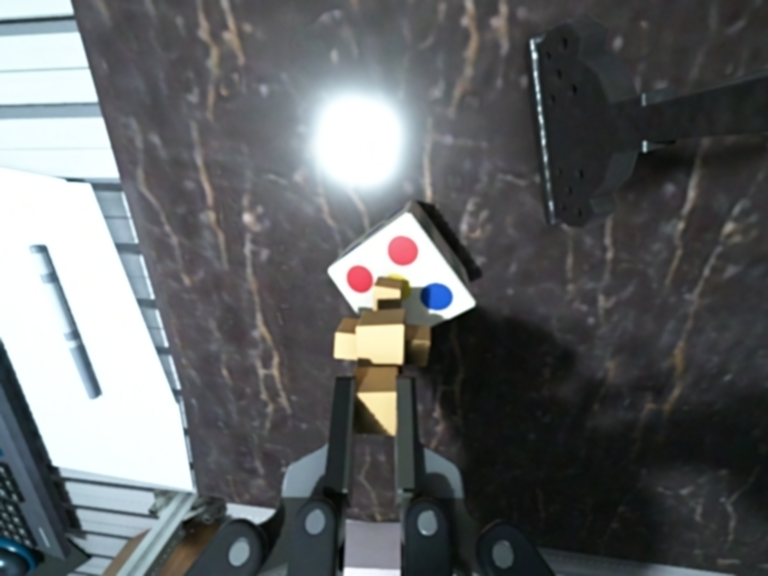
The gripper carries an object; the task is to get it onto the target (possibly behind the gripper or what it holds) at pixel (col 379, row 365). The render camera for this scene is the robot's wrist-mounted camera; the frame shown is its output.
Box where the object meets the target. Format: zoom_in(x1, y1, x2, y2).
zoom_in(300, 250, 500, 450)
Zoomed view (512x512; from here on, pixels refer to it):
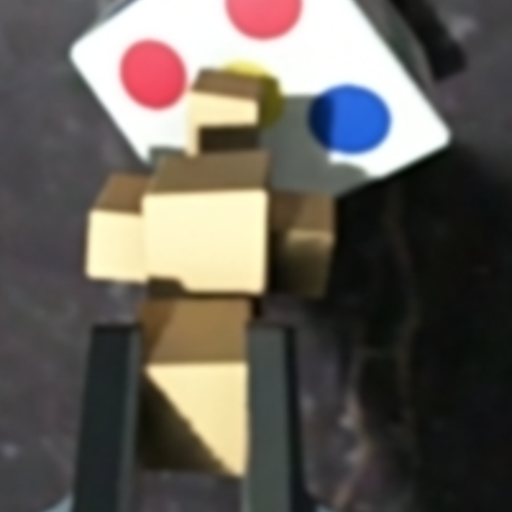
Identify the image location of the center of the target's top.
(204, 295)
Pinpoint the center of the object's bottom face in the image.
(194, 351)
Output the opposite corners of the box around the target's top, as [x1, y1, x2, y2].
[143, 192, 265, 391]
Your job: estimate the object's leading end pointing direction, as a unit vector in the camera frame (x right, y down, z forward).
[0.01, -0.41, 0.91]
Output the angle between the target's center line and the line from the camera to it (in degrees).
35°
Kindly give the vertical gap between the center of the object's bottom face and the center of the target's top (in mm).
2.4 mm
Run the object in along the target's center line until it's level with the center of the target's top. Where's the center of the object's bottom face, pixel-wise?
(196, 341)
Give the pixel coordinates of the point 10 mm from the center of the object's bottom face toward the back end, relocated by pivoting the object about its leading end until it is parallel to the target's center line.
(183, 396)
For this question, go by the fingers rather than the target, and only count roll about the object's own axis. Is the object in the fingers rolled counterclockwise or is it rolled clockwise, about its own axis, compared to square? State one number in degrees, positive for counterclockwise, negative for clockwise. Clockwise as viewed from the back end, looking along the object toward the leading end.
3
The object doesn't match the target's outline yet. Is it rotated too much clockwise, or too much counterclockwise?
It's rotated too much counterclockwise.
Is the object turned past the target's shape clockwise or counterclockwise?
counterclockwise
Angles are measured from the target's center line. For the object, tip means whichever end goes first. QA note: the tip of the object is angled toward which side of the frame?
Left
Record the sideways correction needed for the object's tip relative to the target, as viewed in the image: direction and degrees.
Right, 7°
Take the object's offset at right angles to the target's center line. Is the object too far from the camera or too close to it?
Too far from the camera, by 8.8 mm.
